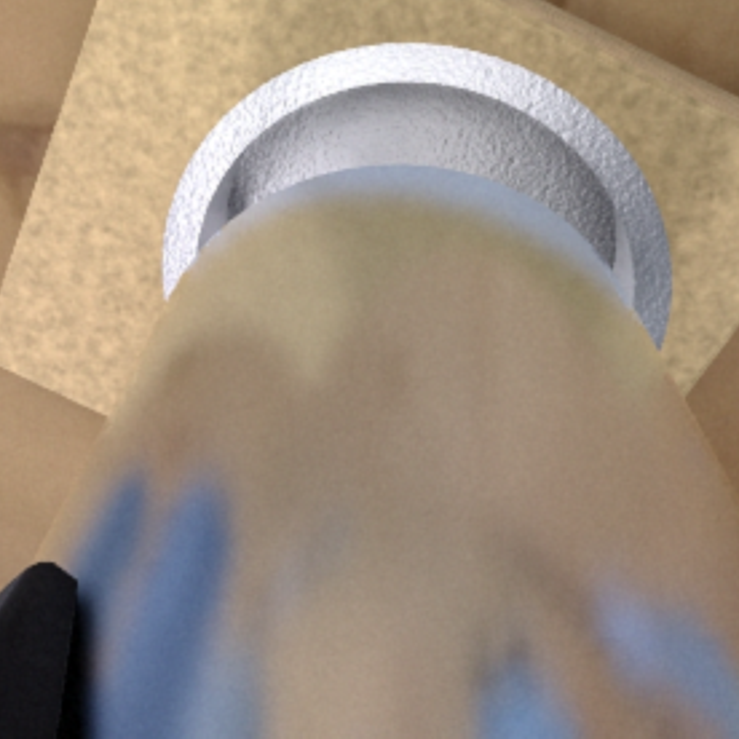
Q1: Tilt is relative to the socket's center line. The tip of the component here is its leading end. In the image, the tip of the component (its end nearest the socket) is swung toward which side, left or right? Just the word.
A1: left
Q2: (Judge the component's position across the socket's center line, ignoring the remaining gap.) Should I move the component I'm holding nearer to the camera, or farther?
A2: I should move it nearer.
